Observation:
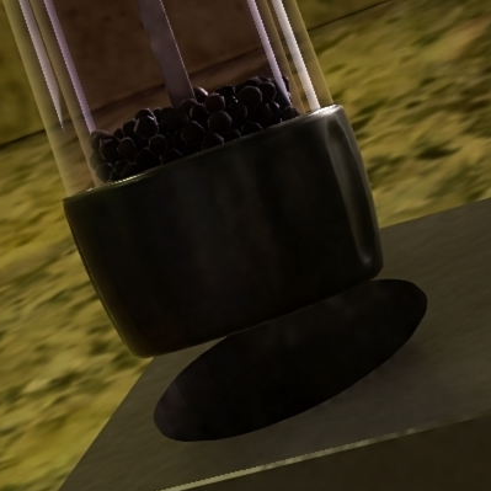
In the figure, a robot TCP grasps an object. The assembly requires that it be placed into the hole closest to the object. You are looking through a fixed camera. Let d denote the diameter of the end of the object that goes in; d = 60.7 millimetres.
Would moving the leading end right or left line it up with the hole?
right
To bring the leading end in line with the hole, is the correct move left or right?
right
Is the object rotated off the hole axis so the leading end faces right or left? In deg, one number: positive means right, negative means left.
-7
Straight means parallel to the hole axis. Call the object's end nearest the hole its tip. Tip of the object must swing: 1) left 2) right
2
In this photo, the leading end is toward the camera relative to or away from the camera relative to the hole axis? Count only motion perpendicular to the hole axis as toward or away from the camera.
toward
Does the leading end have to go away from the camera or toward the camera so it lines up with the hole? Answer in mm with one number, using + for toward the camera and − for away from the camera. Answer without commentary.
-3
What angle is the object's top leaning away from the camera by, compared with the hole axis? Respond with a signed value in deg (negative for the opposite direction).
+16
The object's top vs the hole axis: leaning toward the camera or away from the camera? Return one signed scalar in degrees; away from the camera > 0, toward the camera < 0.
+16
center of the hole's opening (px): x=289, y=358
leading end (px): x=259, y=317
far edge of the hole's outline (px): x=267, y=313
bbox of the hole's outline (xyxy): [153, 279, 426, 441]
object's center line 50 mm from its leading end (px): x=177, y=84
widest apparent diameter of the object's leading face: 266 px
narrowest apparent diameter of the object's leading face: 17 px
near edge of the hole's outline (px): x=313, y=407
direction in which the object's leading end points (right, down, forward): [0.33, 0.94, 0.07]
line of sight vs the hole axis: 70°
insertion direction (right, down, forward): [0.42, 0.84, 0.34]
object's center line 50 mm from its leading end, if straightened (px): x=154, y=104
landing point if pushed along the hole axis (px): x=284, y=366
